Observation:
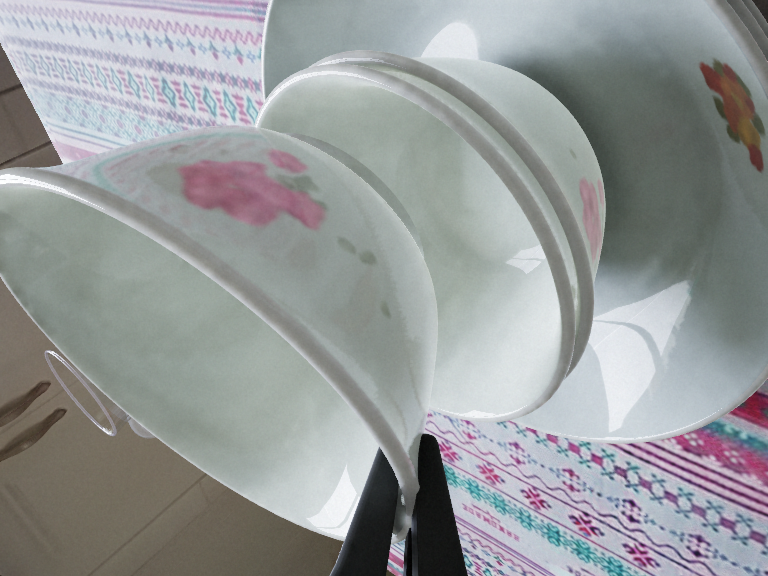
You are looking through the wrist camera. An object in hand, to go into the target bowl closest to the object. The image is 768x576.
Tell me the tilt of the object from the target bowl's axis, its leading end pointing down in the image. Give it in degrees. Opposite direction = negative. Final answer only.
-11
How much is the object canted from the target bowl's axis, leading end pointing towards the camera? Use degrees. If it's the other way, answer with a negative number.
-1
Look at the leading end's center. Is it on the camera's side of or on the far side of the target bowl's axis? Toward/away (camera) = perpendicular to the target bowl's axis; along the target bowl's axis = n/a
Camera's side
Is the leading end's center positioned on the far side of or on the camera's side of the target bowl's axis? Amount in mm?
Camera's side, 6.8 mm
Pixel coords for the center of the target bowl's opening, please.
[387, 263]
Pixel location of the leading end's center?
[329, 225]
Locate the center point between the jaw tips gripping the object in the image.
[408, 444]
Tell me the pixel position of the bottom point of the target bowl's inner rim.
[502, 411]
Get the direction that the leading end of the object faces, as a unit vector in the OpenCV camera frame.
[0.50, -0.68, 0.53]
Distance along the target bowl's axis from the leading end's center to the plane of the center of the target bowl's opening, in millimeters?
11.3 mm
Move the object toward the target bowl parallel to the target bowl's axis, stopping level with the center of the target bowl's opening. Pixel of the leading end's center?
[359, 203]
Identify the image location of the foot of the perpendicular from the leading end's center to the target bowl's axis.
[359, 287]
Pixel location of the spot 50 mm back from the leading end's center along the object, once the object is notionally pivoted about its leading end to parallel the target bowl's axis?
[166, 344]
